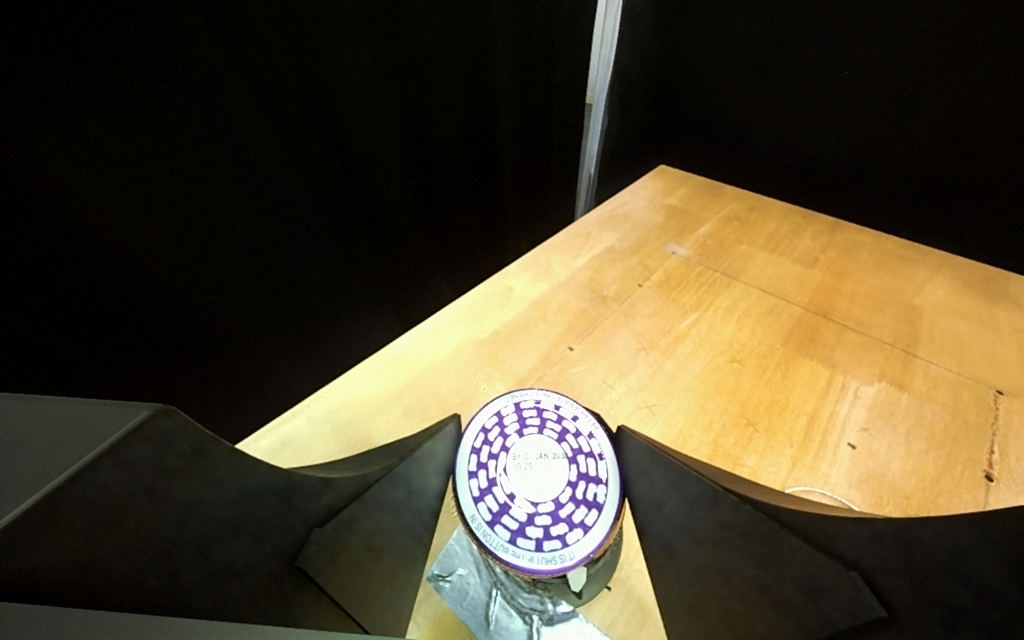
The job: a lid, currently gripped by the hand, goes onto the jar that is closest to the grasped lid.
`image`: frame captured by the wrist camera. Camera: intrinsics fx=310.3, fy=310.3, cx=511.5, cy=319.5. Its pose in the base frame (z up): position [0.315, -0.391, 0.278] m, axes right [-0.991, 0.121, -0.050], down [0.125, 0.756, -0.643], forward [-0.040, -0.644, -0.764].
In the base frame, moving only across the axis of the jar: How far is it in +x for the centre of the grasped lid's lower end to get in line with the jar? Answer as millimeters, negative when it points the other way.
-10.6
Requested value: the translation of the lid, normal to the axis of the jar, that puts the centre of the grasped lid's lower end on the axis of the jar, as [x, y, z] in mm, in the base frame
[-10.6, -4.0, 0.0]
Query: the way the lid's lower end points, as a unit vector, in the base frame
[0.10, -0.05, -0.99]
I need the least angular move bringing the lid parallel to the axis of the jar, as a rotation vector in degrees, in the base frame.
[3, 6, 0]
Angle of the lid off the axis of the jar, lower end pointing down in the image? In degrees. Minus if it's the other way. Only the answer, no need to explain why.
-2.1
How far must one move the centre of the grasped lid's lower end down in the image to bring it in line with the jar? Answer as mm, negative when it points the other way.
-5.2
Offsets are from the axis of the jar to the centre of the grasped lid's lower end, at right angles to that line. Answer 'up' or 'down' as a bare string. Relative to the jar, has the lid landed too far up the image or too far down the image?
down
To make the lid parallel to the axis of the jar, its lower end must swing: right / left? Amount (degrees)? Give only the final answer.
right, 6.1°
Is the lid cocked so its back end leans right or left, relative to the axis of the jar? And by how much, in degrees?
right, 6.1°
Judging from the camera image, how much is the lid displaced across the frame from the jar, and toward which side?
10.1 mm toward the left
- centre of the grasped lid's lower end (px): [535, 470]
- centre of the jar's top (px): [558, 461]
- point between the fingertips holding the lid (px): [535, 425]
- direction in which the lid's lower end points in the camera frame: [-0.06, 0.61, 0.79]
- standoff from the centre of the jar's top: 7.4 mm
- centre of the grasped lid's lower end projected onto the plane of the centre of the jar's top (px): [535, 475]
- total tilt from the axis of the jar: 6.4°
